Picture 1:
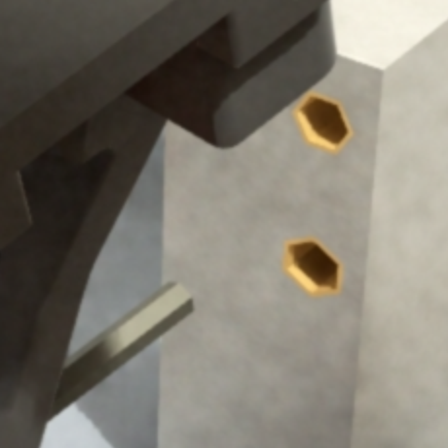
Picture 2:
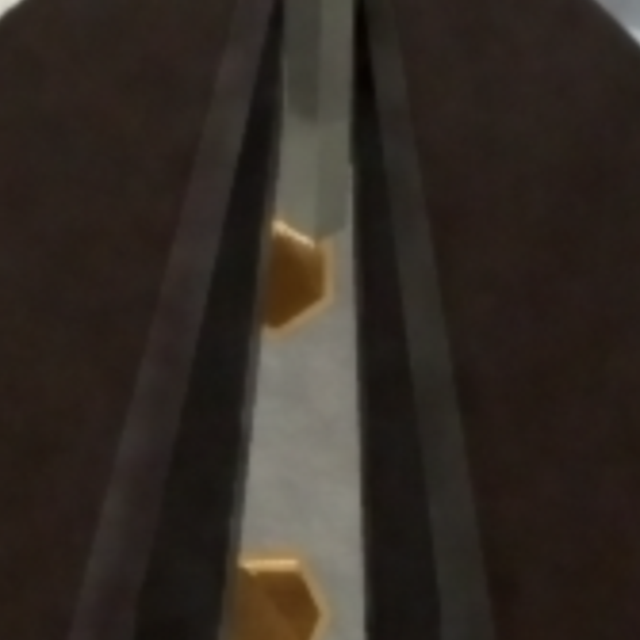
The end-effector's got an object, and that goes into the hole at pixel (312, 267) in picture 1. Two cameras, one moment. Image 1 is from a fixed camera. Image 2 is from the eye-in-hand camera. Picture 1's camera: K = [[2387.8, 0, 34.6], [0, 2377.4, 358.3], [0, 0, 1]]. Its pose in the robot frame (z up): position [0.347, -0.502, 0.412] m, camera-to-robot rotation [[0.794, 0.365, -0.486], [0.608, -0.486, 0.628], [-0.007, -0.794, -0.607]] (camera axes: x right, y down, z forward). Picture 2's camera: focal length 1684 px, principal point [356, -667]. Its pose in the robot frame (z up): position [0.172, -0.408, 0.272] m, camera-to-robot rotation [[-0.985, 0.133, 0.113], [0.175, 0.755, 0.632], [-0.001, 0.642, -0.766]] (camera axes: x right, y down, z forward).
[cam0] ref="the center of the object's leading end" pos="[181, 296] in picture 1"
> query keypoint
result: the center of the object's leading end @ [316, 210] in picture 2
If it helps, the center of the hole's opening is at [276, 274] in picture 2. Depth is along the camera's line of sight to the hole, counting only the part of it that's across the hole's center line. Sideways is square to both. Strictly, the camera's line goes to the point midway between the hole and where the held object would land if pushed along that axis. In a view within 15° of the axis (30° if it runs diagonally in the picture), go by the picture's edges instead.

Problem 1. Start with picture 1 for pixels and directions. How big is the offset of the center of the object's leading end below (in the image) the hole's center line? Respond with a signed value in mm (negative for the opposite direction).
-8.8
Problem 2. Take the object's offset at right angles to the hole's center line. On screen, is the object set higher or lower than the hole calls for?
higher
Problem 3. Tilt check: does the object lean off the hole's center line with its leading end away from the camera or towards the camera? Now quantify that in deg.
17° towards
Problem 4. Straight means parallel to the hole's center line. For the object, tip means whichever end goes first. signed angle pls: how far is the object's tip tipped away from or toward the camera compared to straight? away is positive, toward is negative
-17°
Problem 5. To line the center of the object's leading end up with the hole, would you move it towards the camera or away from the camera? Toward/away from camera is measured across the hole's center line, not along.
Towards
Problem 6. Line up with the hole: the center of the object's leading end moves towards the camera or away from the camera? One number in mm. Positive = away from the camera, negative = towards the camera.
-1.3
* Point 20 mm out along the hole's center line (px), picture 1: [235, 333]
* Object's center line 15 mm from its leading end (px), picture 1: [101, 355]
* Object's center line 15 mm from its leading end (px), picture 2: [322, 78]
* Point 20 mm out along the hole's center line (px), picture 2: [225, 173]
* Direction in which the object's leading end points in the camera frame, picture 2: [-0.04, 0.88, 0.47]
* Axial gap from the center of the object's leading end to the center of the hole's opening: 22.0 mm
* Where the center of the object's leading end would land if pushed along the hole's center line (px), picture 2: [365, 320]
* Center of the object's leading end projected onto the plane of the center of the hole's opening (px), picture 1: [268, 225]
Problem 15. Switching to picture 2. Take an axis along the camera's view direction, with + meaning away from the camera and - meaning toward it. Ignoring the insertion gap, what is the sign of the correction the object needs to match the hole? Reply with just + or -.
+
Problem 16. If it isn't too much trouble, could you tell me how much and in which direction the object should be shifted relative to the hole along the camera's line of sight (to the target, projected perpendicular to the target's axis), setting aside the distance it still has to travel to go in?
7.3 mm away from the camera
